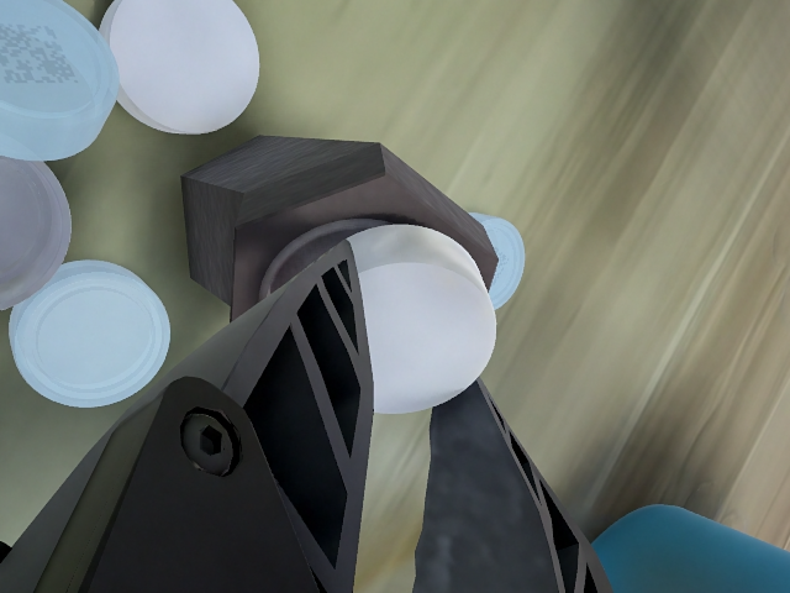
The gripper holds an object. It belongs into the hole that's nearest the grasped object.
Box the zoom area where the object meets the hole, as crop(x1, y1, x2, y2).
crop(220, 150, 610, 540)
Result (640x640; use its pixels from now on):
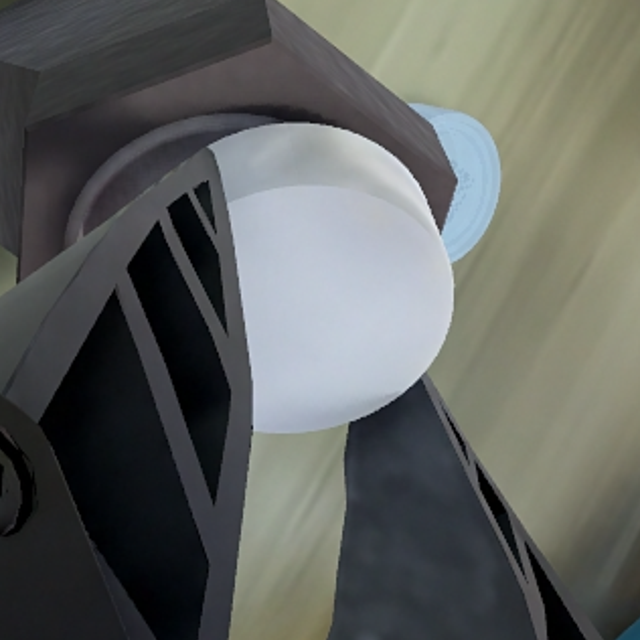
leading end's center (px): (287, 252)
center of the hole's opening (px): (230, 262)
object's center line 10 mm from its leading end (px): (297, 308)
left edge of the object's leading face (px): (140, 270)
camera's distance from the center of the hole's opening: 11.6 cm
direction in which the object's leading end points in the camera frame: [-0.10, -0.56, 0.82]
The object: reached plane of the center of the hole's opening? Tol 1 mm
no
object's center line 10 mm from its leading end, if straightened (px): (295, 307)
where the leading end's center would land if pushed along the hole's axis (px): (283, 230)
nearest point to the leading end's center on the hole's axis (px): (231, 284)
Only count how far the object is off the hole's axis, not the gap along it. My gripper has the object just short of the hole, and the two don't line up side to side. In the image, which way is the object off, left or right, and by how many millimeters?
Right, 6.5 mm
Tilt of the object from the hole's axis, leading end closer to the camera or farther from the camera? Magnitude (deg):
closer, 1°
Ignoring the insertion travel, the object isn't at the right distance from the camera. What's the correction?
Move it farther from the camera.
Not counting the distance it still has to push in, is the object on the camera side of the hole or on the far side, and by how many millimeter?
On the camera side, 3.5 mm.
